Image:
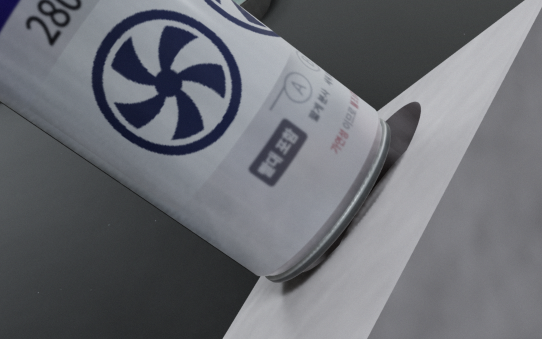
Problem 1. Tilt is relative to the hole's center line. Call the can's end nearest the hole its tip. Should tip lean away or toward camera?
toward

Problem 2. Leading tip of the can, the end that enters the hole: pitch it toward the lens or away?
Toward the lens

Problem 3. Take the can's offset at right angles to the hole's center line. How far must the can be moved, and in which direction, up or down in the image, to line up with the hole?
8.6 mm up
